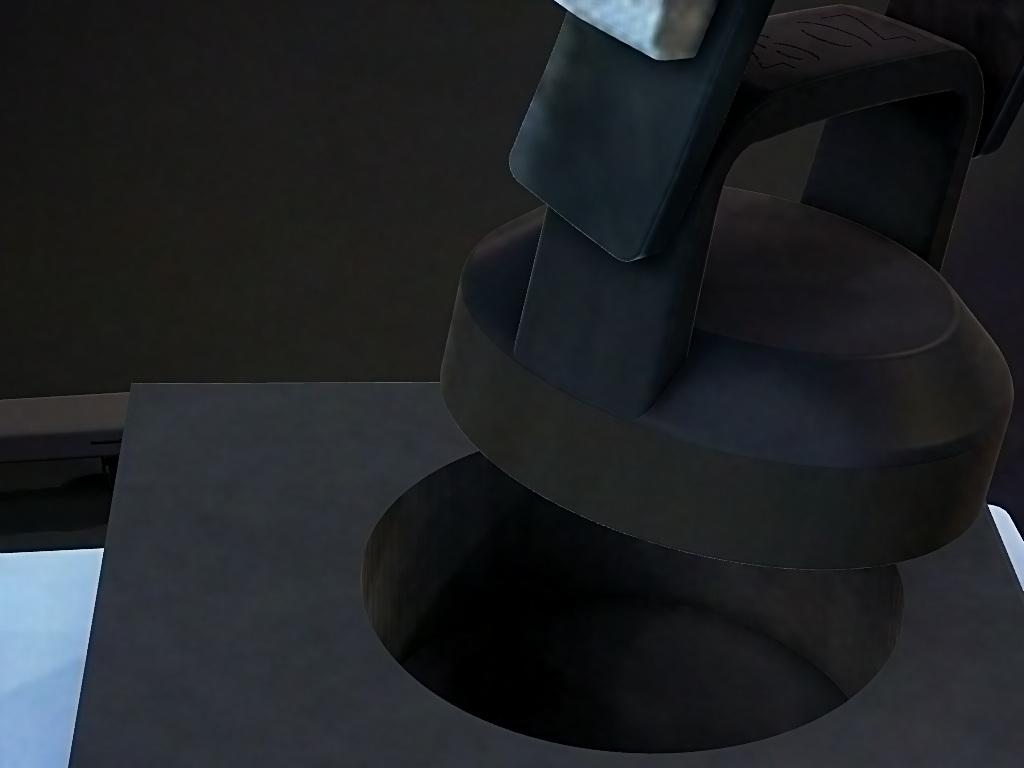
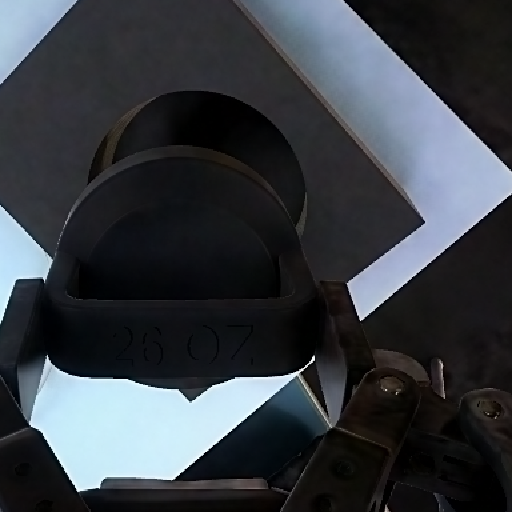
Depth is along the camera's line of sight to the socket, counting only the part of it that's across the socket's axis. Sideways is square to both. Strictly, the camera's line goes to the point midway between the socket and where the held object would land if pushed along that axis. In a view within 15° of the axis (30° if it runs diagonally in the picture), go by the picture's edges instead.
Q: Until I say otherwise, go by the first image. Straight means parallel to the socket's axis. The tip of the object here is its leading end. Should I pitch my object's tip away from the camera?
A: Yes.
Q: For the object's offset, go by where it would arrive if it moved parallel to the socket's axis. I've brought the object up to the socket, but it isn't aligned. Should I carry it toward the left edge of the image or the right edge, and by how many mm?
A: The left edge, 9.7 mm
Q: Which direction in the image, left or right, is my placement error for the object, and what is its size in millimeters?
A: Right, 9.7 mm
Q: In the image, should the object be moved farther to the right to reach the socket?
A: No
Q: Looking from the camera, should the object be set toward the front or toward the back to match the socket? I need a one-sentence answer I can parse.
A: It should be set toward the back.
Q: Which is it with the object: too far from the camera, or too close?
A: Too close to the camera, 6.7 mm.
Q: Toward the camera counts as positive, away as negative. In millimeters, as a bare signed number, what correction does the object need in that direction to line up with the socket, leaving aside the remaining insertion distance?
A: -6.7
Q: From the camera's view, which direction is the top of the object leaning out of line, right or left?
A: Right
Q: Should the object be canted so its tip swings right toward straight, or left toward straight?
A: Right
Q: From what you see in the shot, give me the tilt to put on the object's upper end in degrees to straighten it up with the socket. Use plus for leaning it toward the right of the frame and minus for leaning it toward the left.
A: -8°
